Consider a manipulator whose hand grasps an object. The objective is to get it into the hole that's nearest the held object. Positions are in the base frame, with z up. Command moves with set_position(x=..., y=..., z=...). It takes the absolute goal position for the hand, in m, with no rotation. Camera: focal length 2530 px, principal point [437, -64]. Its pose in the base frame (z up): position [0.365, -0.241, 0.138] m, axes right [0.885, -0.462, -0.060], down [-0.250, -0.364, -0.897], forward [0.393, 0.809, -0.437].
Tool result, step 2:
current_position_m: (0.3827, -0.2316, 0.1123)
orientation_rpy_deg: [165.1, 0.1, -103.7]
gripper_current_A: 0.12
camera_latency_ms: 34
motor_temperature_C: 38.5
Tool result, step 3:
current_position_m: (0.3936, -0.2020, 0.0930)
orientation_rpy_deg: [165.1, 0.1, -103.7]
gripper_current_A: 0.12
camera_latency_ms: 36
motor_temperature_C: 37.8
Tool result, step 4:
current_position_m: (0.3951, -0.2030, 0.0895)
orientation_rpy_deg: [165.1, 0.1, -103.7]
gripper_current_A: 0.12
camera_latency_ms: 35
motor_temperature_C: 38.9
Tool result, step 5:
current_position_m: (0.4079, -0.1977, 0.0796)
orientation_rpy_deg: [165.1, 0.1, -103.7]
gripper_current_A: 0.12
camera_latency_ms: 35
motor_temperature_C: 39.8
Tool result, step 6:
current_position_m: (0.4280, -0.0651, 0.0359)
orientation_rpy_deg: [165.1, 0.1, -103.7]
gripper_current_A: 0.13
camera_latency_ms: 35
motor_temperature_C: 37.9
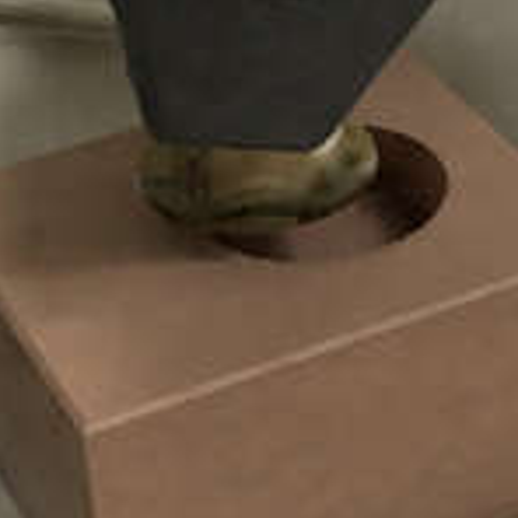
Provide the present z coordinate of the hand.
0.0359 m
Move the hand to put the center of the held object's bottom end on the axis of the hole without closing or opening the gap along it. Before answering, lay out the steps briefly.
Now at (0.4280, -0.0651, 0.0359)
Move by (0.0047, -0.0018, 0.0000)
x: 0.4280 + 0.0047 = 0.4327
y: -0.0651 - 0.0018 = -0.0669
z: 0.0359 + 0.0000 = 0.0359
Answer: set_position(x=0.4327, y=-0.0669, z=0.0359)
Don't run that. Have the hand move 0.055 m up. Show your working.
Now at (0.4280, -0.0651, 0.0359)
Move by (0.0000, 0.0000, 0.0550)
x: 0.4280 + 0.0000 = 0.4280
y: -0.0651 + 0.0000 = -0.0651
z: 0.0359 + 0.0550 = 0.0909
Answer: set_position(x=0.4280, y=-0.0651, z=0.0909)
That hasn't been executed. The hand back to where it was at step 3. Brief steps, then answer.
Now at (0.4280, -0.0651, 0.0359)
Move by (-0.0344, -0.1369, 0.0571)
x: 0.4280 - 0.0344 = 0.3936
y: -0.0651 - 0.1369 = -0.2020
z: 0.0359 + 0.0571 = 0.0930
Answer: set_position(x=0.3936, y=-0.2020, z=0.0930)
